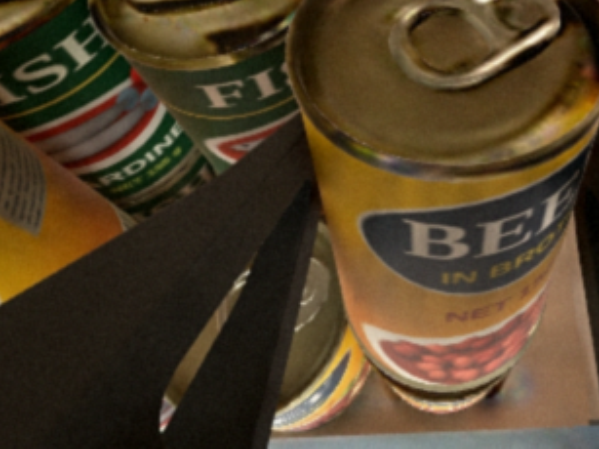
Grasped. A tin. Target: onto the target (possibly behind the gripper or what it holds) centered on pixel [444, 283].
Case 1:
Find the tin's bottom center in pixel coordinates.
[445, 270]
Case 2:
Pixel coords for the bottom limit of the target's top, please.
[442, 403]
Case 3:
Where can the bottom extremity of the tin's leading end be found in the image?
[443, 392]
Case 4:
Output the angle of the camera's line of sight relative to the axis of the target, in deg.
11 degrees
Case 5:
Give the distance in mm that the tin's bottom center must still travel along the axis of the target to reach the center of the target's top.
Can't tell exactly when looking along the axis: probably 11 to 29 mm. A look from the side would help.
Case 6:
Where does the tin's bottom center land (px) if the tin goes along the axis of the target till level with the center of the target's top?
[444, 282]
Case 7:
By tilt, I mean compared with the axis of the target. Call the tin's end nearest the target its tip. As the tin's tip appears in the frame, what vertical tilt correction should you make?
Tip tilted up
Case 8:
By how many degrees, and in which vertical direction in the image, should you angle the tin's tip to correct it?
12° up
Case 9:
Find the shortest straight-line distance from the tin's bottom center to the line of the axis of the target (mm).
0 mm
